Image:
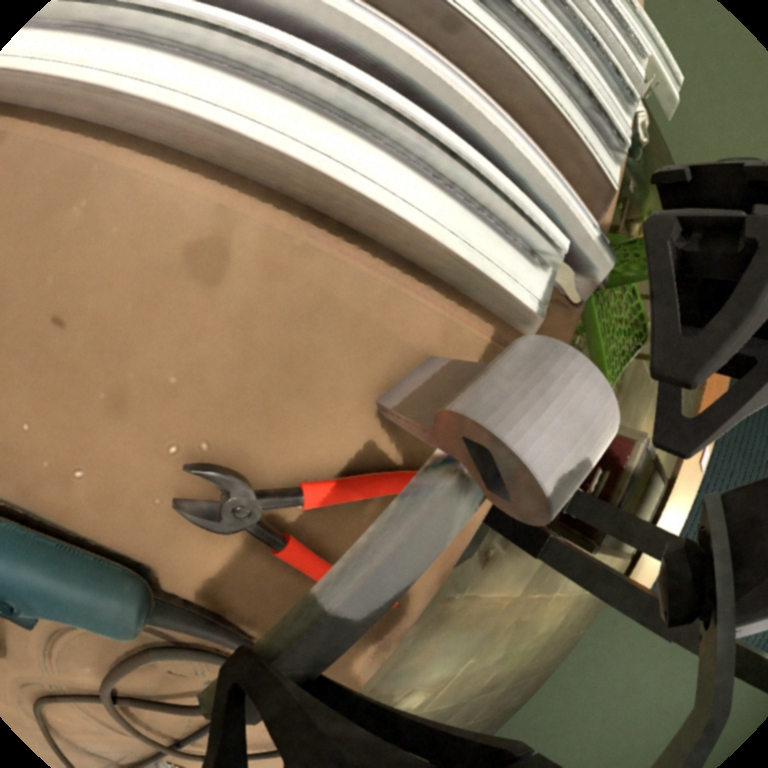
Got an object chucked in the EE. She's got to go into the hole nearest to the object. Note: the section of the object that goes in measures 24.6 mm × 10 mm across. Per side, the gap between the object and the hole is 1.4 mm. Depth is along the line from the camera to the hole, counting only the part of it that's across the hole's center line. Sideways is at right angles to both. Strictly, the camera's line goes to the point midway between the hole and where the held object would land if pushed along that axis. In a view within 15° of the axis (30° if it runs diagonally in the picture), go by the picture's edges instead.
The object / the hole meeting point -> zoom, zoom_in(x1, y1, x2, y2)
zoom_in(250, 320, 630, 700)
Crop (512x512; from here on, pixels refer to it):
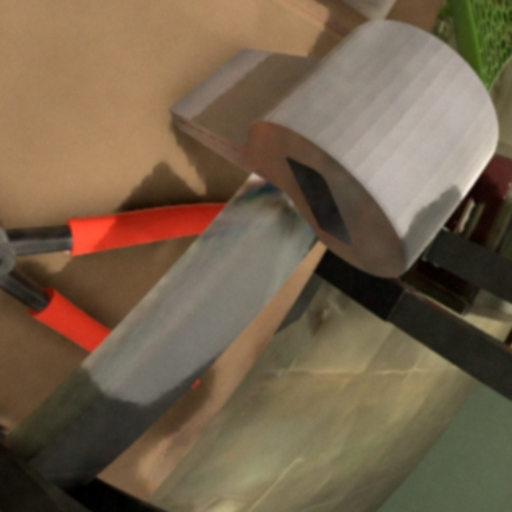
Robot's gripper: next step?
Swing the object's rear end 7.5° up in the image and 5.5° toward the camera, pivoting on its leading end. Turn it 5.8° counterclockwise, as seen from its rear end. Shift the object 4.4 mm down in the image and 1.2 mm toward the camera. Then guide it straight in.
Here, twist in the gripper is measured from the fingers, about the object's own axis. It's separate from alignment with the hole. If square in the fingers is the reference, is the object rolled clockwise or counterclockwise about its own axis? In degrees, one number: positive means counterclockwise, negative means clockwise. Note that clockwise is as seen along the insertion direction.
-9.0
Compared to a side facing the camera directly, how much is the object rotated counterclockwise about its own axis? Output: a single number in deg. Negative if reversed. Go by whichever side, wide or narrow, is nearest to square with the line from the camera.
+35.8
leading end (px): (289, 209)
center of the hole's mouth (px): (321, 204)
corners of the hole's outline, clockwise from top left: (283, 154), (322, 173), (355, 249), (319, 228)
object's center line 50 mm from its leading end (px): (144, 374)
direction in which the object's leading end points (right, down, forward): [0.66, -0.72, 0.22]
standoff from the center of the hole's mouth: 5.7 mm
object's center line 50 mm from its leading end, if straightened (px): (119, 356)
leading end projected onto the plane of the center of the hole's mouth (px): (306, 192)
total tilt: 9.3°
